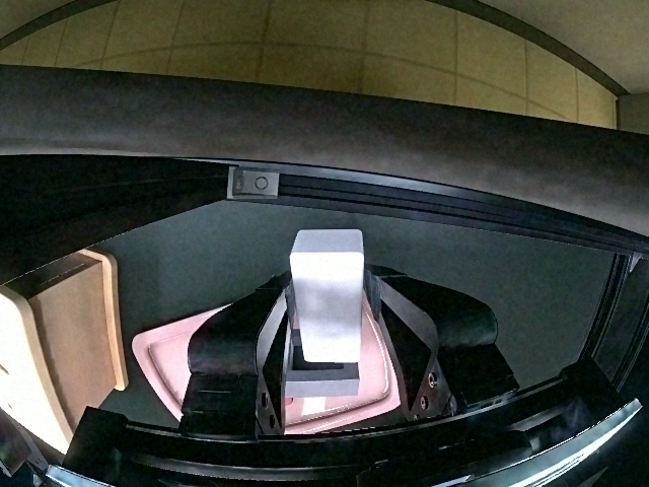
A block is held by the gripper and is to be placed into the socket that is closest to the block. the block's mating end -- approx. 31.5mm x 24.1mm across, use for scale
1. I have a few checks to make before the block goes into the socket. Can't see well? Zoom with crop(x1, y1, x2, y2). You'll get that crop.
crop(230, 180, 450, 400)
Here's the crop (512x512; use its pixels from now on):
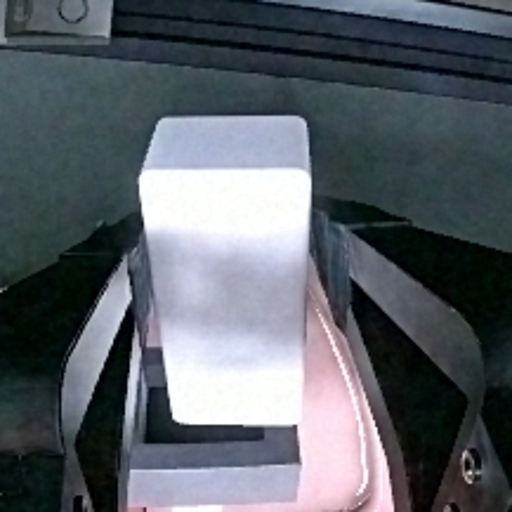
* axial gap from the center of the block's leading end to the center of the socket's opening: 4.5 mm
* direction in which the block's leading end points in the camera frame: [0.05, 0.87, 0.49]
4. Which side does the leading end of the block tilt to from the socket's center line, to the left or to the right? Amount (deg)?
0°
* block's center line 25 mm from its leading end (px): (236, 321)
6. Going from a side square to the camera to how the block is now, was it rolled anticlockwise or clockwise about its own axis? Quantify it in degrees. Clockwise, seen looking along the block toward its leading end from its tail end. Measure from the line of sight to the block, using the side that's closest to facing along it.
clockwise, 5°
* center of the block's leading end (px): (239, 390)
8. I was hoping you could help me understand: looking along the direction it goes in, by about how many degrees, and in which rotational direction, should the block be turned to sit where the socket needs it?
5° counterclockwise
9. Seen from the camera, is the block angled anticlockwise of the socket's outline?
No
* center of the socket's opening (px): (201, 402)
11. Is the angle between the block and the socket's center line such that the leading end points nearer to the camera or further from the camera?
nearer
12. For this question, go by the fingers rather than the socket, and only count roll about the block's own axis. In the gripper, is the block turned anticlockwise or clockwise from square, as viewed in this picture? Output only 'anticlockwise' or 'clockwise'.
clockwise
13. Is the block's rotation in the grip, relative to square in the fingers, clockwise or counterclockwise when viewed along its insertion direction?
Clockwise
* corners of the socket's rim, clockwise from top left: (142, 365), (260, 361), (266, 440), (138, 444)
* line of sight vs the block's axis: 40°
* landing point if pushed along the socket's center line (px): (239, 399)
